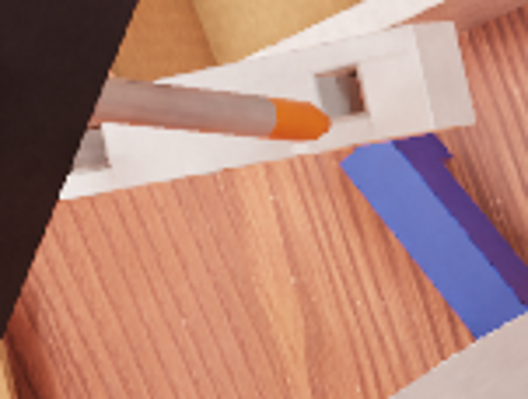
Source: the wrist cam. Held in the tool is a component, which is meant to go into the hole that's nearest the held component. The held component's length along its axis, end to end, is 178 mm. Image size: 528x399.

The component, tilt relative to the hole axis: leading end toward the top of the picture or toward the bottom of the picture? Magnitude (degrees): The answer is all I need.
down, 5.7 degrees
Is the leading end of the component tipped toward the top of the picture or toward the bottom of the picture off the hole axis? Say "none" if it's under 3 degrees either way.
down
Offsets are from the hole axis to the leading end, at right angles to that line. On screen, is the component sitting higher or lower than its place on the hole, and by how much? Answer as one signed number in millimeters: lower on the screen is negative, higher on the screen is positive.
-3.7 mm
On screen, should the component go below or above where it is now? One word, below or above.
above
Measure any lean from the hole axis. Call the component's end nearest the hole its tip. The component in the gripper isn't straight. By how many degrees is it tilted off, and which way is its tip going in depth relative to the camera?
8.1°, tip toward the camera
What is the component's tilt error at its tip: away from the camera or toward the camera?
The tip is off by 8.1° toward the camera.
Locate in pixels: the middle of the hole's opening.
(338, 94)
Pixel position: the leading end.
(323, 124)
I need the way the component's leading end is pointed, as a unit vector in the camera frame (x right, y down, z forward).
[0.71, 0.14, 0.69]
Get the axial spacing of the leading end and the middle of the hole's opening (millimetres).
4.3 mm
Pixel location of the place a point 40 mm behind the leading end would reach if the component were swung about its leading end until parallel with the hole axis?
(171, 134)
